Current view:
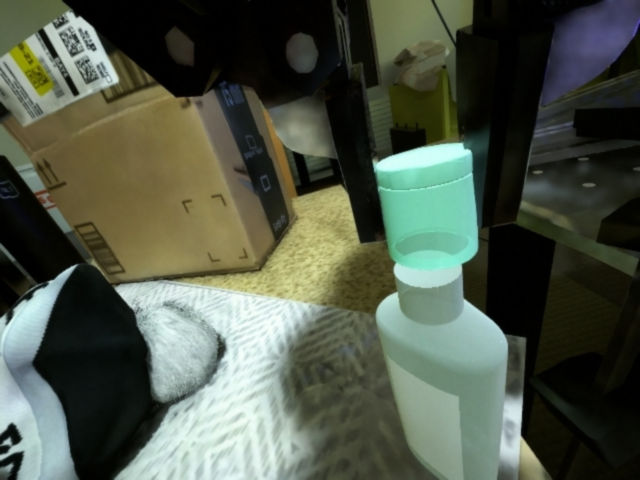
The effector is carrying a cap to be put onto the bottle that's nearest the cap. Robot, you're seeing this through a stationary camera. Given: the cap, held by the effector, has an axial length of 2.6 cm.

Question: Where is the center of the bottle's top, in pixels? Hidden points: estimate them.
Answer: (426, 267)
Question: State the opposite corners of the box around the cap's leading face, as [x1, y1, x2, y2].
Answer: [389, 230, 477, 270]
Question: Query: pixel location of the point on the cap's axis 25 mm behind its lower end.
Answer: (421, 157)
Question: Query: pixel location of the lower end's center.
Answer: (430, 248)
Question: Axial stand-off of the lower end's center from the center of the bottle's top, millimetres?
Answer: 4 mm
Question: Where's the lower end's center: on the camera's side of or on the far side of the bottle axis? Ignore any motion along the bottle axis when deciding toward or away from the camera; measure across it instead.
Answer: Far side
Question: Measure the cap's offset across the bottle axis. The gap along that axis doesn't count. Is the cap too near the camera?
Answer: No
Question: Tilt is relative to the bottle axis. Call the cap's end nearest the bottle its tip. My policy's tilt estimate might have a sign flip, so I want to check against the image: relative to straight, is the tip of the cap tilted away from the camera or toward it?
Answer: The tip is tilted toward the camera.
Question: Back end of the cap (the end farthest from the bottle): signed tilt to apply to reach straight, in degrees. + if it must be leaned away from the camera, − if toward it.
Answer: -3°
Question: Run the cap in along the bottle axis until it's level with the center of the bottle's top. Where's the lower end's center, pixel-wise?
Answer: (432, 260)
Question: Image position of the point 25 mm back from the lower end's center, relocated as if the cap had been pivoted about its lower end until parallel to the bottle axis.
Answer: (422, 158)
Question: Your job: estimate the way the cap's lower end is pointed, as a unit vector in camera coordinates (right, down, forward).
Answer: [0.25, 0.89, 0.39]
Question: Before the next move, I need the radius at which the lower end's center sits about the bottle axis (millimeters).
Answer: 3 mm
